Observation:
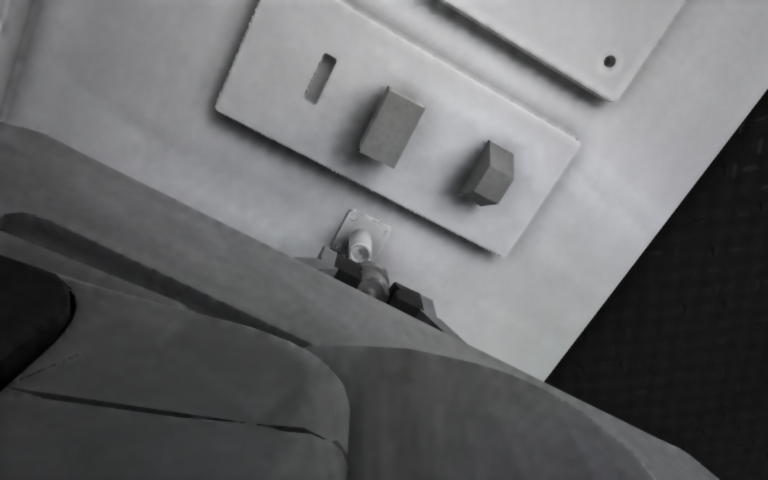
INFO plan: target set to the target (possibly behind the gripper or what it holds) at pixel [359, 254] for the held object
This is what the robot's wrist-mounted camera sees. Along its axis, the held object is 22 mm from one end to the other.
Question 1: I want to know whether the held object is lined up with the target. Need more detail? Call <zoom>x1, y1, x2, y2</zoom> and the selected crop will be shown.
<zoom>310, 210, 430, 330</zoom>
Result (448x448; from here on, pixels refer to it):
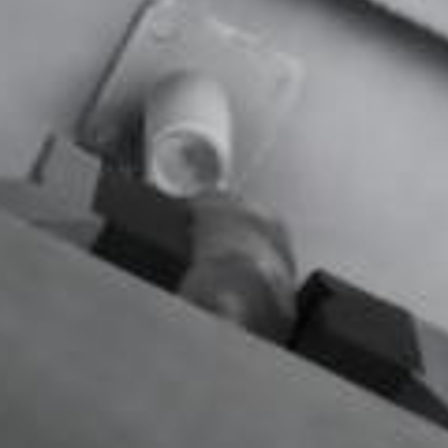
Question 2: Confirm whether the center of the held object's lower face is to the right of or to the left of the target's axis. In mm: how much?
right, 3.3 mm
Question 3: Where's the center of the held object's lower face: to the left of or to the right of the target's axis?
right
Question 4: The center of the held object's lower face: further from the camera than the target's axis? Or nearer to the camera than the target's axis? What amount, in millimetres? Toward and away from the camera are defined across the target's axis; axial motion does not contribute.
further, 9.6 mm
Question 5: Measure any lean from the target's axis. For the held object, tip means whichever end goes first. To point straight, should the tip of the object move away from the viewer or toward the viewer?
toward
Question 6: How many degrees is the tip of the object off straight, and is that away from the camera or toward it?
5°, away from the camera
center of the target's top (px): (186, 166)
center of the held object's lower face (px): (220, 264)
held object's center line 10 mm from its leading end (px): (219, 303)
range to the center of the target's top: 19.0 cm
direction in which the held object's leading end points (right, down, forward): [-0.02, -0.27, 0.96]
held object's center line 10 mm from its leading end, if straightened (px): (220, 312)
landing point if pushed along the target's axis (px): (220, 258)
